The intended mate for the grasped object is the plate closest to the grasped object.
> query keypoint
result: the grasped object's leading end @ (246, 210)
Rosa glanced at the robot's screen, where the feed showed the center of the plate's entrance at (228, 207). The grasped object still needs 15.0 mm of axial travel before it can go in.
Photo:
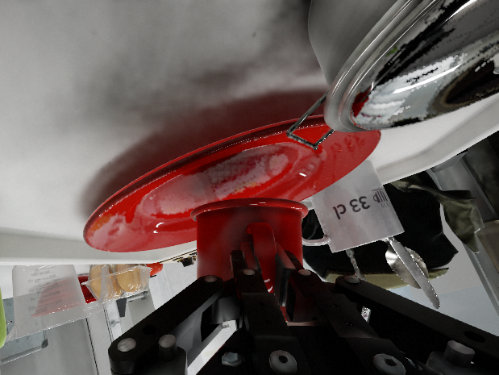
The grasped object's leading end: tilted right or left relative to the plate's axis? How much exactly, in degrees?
17.9 degrees right
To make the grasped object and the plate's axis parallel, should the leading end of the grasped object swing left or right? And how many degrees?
17.9 degrees left
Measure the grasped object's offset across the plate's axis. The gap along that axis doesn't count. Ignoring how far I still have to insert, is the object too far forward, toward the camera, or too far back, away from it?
It's too far forward.
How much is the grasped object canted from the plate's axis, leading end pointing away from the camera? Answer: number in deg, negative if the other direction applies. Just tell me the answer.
0.0
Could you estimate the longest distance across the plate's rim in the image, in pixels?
293
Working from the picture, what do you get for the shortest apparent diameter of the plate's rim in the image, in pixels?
74
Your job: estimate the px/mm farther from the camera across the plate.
0.2
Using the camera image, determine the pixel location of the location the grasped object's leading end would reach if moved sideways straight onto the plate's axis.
(233, 222)
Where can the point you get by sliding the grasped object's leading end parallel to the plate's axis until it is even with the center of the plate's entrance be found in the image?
(240, 193)
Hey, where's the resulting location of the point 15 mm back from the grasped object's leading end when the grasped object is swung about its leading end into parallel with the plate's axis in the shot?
(252, 227)
